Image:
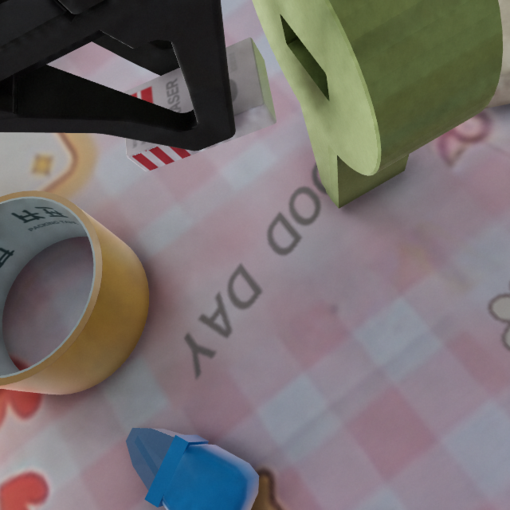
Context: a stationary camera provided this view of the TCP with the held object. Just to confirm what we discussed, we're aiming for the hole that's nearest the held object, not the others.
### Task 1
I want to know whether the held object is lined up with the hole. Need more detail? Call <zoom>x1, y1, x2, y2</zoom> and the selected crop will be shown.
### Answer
<zoom>170, 0, 370, 200</zoom>
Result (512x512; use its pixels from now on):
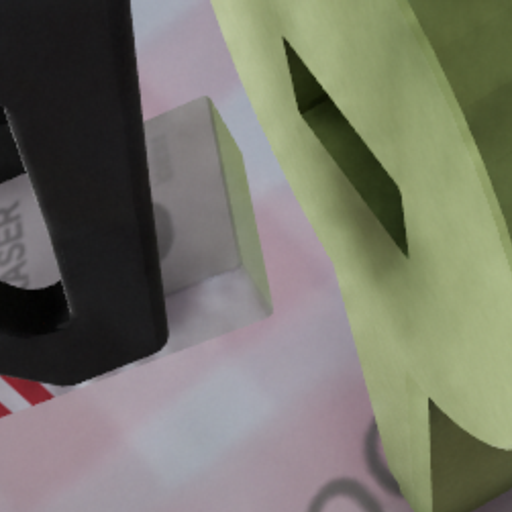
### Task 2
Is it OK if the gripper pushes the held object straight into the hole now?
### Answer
Not yet. Swing the held object's back end 8° toward the bottom of the picture and 20° to the near side, pivoting on its leading end. Turn it 2° clockwise, as seen from its back end. Then guide it straight in.
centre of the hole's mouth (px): (345,148)
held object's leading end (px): (242,203)
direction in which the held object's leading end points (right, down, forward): [0.92, -0.27, -0.30]
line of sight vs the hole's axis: 76°
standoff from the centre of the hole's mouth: 13.7 mm
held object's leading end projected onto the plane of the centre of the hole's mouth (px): (345,143)
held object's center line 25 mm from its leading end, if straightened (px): (56,313)
